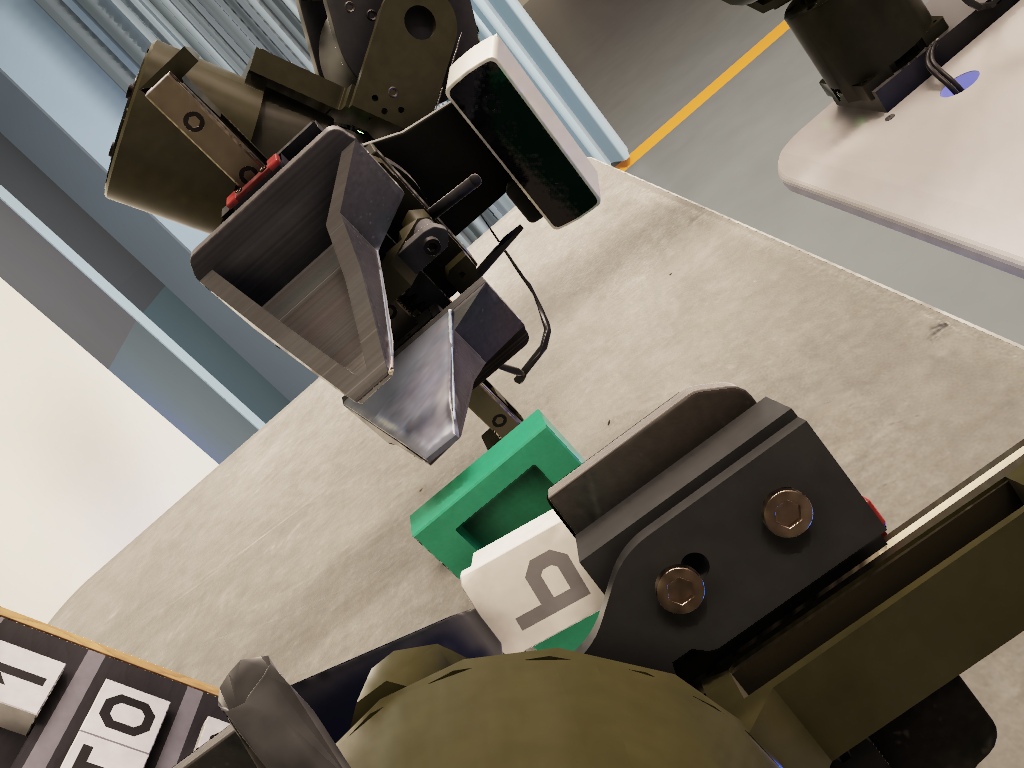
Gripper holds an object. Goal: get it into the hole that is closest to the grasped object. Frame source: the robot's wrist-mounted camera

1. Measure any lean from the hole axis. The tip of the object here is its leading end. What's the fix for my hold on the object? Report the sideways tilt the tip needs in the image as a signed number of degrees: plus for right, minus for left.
-5.5°
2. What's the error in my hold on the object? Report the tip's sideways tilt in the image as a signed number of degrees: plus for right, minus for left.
5.5°
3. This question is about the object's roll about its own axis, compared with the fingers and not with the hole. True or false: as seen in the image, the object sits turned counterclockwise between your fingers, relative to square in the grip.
False
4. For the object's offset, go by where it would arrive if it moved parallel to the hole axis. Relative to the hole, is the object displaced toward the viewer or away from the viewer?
Toward the viewer
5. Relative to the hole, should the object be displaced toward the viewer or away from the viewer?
Away from the viewer
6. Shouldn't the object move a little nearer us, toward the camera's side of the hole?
No
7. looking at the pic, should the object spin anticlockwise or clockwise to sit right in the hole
anticlockwise
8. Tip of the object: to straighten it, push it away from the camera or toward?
Toward
